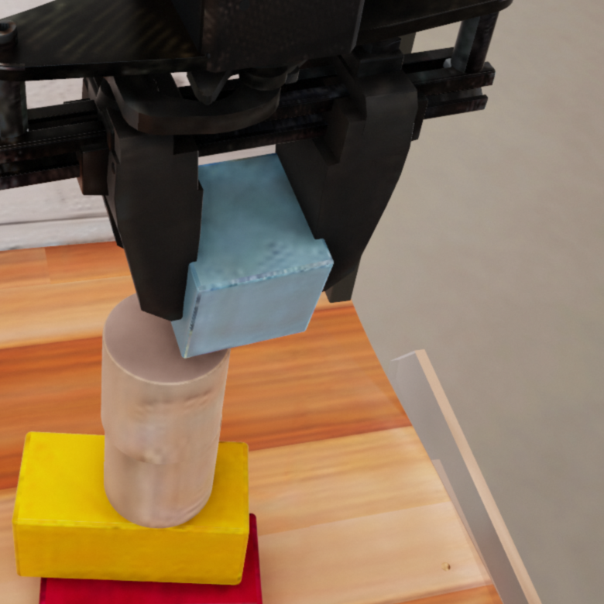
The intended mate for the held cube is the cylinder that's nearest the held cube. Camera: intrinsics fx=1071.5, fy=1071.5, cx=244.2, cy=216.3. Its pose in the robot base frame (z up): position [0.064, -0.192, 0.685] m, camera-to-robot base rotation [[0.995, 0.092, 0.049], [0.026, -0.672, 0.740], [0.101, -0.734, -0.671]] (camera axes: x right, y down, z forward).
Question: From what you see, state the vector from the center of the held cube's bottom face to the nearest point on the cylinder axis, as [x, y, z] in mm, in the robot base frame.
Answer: [-12.1, -7.4, 0.0]
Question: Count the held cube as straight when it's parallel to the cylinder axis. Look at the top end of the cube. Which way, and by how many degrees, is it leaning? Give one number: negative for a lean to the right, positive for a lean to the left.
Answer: -3°
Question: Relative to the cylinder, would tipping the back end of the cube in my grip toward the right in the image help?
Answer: No
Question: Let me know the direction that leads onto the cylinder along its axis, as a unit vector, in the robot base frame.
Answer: [0.00, 0.00, -1.00]
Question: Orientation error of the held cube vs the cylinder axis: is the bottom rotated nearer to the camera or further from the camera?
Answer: further
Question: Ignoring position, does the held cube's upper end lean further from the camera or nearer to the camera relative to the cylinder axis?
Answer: nearer
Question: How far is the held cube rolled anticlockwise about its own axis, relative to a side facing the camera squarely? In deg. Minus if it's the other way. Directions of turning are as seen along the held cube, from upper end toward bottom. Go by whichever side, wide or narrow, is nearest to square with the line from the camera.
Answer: 29
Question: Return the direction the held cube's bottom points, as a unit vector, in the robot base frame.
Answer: [-0.05, 0.19, -0.98]
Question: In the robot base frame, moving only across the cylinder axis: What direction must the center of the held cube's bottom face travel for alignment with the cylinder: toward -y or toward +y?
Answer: -y
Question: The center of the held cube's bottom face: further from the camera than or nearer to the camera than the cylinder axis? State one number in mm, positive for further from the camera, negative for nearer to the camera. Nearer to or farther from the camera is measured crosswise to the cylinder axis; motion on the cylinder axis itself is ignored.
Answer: 8
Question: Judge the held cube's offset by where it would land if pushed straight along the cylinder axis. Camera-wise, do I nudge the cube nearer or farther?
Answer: nearer
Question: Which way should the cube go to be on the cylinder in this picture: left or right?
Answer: left
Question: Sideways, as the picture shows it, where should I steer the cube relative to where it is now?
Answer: Further left
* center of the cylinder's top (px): (167, 332)
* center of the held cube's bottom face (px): (225, 289)
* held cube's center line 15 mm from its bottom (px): (234, 252)
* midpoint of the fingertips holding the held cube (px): (232, 265)
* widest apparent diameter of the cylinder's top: 129 px
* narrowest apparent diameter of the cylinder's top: 97 px
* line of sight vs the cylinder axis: 41°
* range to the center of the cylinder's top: 24.3 cm
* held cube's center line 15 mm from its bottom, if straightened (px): (231, 241)
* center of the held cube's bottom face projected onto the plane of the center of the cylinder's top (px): (222, 313)
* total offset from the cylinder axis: 14 mm
